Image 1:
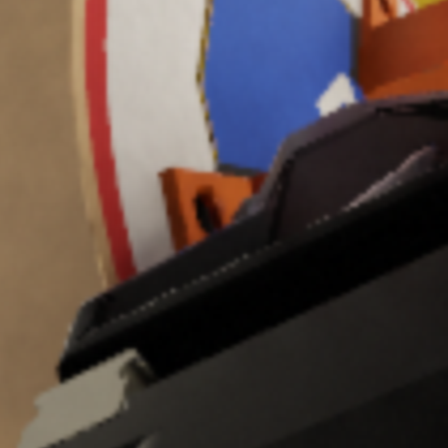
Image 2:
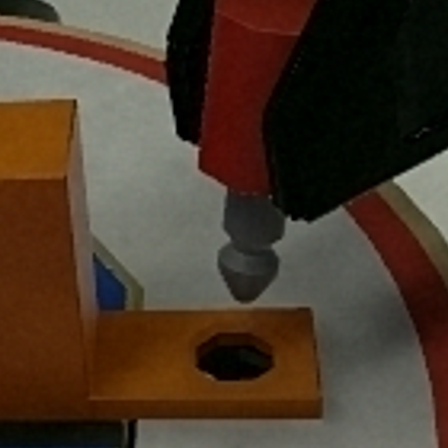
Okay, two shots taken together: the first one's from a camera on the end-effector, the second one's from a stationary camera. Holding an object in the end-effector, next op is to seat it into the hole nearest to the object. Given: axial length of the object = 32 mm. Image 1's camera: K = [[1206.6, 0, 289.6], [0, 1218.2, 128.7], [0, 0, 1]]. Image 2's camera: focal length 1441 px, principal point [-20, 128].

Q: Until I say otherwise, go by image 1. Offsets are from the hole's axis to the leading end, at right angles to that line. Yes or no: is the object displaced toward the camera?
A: Yes

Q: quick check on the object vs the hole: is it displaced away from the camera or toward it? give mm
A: toward the camera, 1.6 mm

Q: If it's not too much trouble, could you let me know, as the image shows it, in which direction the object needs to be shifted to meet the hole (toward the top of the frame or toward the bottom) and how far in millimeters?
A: Toward the top of the frame, 2.3 mm

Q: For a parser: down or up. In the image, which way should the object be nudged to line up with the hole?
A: up

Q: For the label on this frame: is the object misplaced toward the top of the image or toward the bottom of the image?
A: Bottom

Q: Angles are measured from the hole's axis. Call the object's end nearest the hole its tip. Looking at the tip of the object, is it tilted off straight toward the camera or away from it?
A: Away

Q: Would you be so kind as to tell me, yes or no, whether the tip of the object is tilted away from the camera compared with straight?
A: Yes
